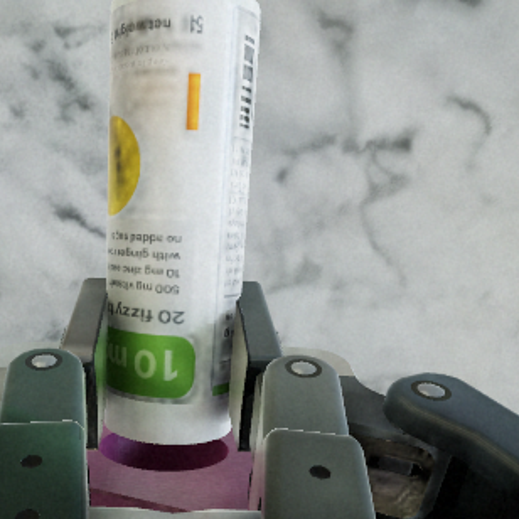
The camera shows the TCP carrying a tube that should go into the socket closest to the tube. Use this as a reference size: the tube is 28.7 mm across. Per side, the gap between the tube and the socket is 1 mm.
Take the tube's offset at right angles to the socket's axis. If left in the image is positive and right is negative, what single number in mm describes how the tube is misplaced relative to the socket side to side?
-0.8 mm
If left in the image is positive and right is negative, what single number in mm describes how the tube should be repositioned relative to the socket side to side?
+0.8 mm
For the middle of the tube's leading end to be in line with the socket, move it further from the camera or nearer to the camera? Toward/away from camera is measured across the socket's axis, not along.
further
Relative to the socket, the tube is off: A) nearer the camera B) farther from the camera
A
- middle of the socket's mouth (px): [163, 446]
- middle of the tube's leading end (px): [168, 422]
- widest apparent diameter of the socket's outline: 130 px
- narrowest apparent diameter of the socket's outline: 45 px
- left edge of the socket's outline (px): [99, 443]
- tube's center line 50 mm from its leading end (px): [177, 188]
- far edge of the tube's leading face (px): [168, 405]
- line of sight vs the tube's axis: 71.9°
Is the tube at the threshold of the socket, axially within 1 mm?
no
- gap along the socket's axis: 7.6 mm
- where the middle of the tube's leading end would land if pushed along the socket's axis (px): [166, 454]
